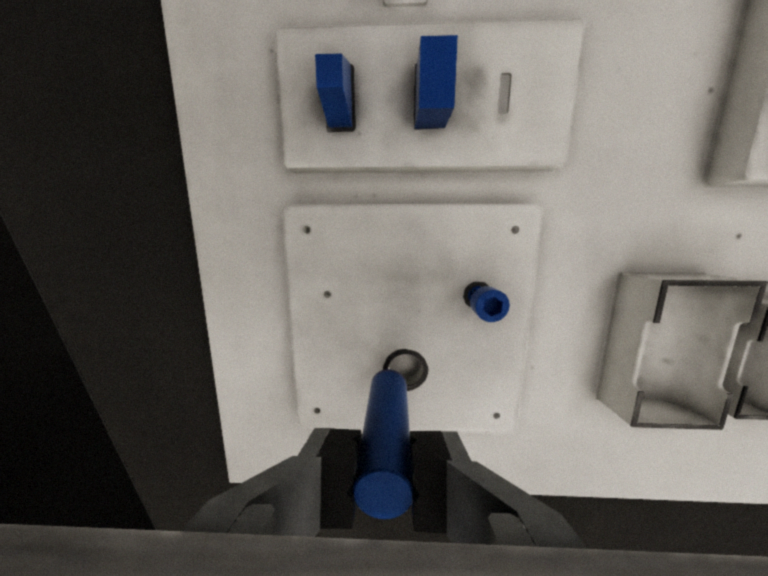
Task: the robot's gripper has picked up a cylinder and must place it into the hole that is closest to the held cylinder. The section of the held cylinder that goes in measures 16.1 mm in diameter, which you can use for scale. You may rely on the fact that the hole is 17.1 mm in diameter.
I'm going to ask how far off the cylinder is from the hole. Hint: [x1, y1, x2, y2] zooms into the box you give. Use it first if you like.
[290, 330, 480, 520]
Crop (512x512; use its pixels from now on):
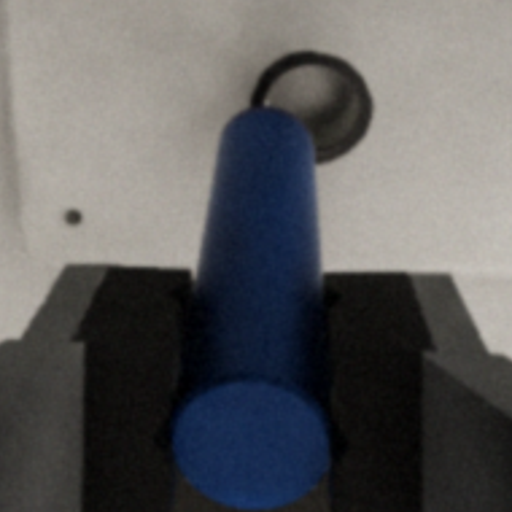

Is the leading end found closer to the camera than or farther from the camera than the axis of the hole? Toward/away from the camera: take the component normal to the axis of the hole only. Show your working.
Leading end at (266, 148), hole at (311, 109)
Gap along the axis ≈ 9.8 mm
Pushed straight in, it lands at (267, 117)
Its miss has a component of 8.1 px farther from the camera
Scale that way ≈ 5.07 px/mm
Offset = 8.1 / 5.07 = 1.6 mm
=> farther

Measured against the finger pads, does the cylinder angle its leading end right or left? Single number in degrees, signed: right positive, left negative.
1

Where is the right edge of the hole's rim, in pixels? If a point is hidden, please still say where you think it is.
(359, 108)

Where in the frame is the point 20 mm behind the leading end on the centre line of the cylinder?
(261, 229)

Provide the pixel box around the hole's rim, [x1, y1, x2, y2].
[264, 65, 359, 152]

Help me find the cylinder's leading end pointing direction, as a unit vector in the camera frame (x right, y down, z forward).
[0.05, -0.19, 0.98]

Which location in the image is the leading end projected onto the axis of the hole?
(314, 139)

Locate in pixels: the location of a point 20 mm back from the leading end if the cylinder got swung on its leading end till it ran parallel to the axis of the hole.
(262, 230)
